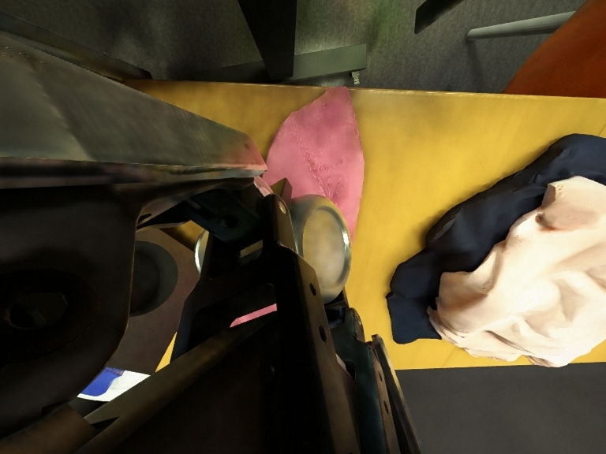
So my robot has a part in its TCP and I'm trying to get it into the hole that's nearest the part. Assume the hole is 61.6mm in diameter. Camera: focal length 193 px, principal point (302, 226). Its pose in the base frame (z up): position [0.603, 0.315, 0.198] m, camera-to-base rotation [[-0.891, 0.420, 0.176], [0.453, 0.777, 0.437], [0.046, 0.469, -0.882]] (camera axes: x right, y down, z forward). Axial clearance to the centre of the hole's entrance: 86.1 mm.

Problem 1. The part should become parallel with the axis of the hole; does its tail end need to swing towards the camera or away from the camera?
away
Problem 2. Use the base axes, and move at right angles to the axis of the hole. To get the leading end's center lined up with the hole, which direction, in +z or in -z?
+z
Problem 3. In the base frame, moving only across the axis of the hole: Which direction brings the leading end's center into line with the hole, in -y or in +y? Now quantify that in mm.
-y, 16.2 mm
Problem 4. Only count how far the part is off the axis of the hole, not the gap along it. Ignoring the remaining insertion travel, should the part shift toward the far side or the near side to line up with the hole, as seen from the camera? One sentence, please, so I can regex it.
It should shift toward the near side.
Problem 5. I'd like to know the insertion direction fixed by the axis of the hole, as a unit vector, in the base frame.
[0.94, 0.02, -0.34]
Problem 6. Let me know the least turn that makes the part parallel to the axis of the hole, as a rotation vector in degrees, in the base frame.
[0, -13, -1]
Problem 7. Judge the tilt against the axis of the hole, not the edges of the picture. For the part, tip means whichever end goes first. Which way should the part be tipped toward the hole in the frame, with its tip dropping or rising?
dropping
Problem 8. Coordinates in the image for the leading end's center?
(235, 253)
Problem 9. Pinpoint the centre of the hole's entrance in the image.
(138, 276)
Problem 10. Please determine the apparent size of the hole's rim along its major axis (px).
95 px
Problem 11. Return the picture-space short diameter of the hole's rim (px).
74 px
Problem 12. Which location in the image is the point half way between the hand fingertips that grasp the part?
(301, 228)
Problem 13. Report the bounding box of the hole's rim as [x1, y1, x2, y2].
[84, 240, 178, 317]
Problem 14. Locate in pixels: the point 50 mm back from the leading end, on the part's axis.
(280, 250)
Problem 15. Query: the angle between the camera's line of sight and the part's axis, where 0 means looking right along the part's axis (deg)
30 degrees
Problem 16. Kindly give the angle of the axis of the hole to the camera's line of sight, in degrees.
20 degrees
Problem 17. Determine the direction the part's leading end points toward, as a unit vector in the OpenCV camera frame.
[-0.76, 0.12, 0.64]
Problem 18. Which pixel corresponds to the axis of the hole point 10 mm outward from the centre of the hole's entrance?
(144, 275)
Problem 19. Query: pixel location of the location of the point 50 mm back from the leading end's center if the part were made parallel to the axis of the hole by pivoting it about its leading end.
(289, 238)
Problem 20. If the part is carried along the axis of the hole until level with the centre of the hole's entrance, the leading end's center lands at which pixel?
(174, 269)
